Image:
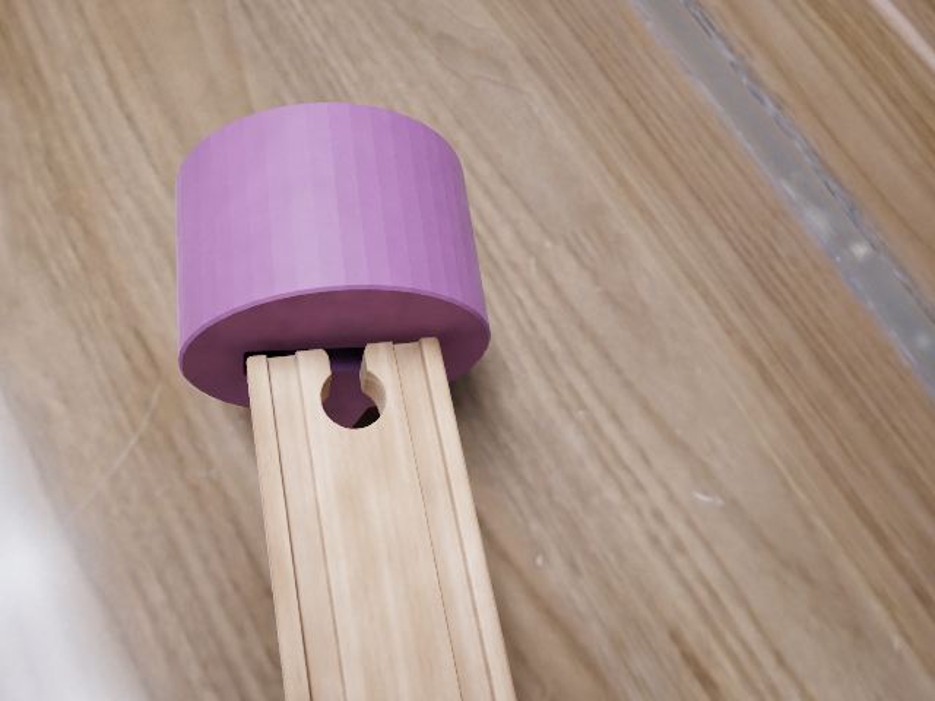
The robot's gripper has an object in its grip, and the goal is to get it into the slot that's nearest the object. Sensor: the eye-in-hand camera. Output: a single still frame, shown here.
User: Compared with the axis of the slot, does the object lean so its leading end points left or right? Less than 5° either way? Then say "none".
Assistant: none

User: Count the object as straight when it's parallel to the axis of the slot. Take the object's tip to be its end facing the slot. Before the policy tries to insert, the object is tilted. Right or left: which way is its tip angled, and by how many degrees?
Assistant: Left, 4 degrees

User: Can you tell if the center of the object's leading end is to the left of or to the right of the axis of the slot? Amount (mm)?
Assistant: Right, 0.8 mm

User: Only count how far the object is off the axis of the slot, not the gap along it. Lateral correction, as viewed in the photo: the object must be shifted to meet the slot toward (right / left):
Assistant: Left

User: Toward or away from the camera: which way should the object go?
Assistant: Away from the camera

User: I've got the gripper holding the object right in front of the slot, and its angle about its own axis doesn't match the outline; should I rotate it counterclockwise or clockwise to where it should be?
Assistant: Rotate it 2° clockwise.
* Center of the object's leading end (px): [342, 356]
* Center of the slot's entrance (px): [339, 359]
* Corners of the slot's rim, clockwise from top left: [243, 351], [436, 344], [425, 367], [243, 375]
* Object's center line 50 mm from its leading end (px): [383, 600]
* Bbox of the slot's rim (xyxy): [243, 344, 436, 375]
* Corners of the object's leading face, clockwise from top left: [245, 354], [438, 334], [430, 358], [247, 379]
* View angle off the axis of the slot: 67°
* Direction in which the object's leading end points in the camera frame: [-0.21, -0.89, 0.40]
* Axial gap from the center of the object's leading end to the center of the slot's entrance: 1.6 mm
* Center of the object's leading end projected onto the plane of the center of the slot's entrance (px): [342, 349]
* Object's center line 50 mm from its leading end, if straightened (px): [367, 604]
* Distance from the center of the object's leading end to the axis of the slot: 5.2 mm
